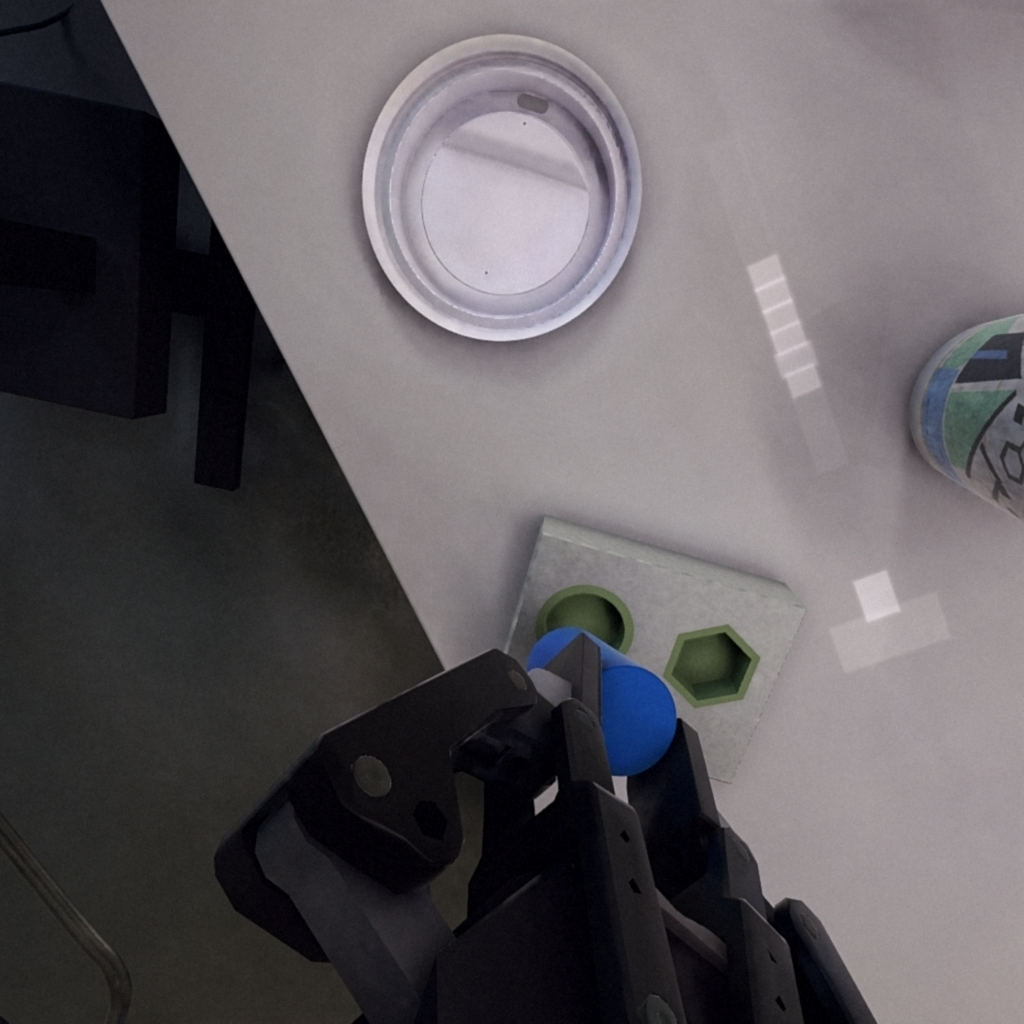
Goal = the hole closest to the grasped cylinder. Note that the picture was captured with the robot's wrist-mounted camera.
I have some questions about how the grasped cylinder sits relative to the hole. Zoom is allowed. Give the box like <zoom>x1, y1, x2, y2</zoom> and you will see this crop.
<zoom>360, 490, 730, 860</zoom>
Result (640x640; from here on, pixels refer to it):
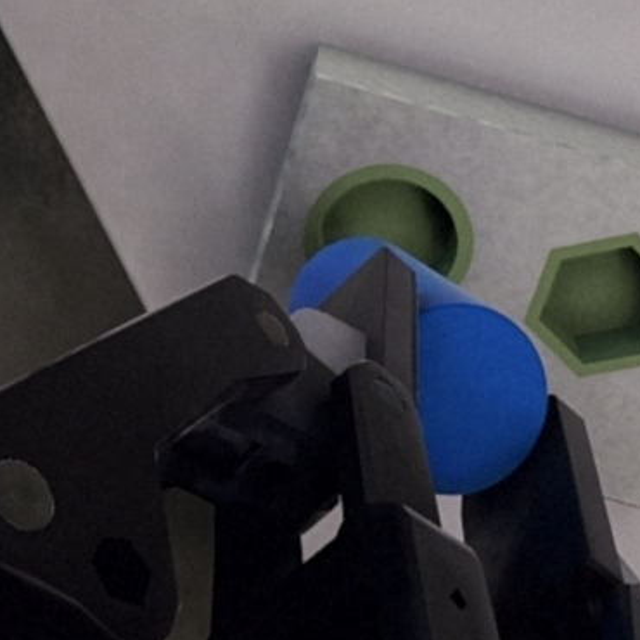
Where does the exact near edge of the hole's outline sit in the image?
[386, 178]
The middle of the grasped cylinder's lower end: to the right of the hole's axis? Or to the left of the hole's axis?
Left
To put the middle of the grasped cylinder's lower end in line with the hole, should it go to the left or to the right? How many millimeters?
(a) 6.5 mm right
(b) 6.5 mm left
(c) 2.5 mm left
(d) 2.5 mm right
a
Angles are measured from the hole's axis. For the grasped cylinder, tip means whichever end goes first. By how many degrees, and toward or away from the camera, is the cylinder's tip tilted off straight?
15 degrees, away from the camera.
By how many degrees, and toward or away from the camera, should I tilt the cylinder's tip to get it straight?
15 degrees, toward the camera.
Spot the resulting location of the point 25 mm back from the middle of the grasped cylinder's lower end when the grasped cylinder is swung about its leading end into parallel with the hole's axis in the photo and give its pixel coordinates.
[359, 374]
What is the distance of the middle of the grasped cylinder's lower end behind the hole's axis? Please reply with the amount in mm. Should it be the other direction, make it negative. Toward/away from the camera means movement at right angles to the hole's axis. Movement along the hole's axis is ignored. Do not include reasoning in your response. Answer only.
6.5
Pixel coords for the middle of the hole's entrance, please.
[387, 243]
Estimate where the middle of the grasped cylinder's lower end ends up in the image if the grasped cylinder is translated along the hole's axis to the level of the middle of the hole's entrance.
[358, 270]
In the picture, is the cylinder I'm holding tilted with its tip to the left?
Yes
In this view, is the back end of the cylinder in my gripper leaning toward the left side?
No
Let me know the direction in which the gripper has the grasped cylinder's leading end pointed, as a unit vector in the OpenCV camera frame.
[-0.16, 0.00, 0.99]
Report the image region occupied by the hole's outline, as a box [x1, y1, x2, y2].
[318, 178, 457, 305]
